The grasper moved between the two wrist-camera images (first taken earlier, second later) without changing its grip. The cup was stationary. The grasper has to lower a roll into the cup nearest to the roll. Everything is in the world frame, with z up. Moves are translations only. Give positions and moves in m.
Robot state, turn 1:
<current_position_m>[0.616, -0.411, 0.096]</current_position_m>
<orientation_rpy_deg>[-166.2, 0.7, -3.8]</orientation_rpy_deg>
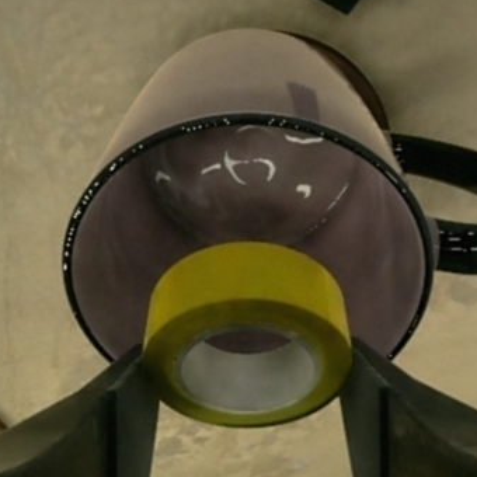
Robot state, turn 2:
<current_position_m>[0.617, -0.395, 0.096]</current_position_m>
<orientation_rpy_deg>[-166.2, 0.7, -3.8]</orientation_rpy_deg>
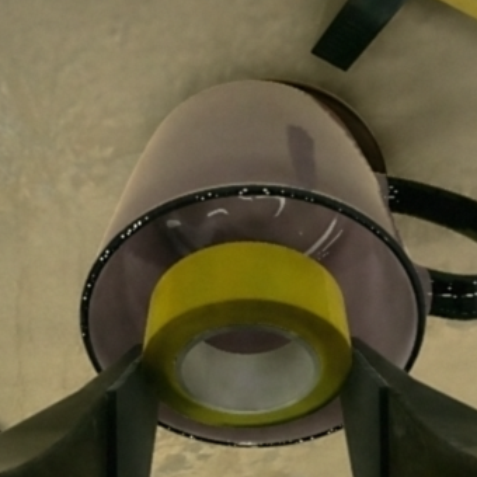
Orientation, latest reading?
[-166.2, 0.7, -3.8]
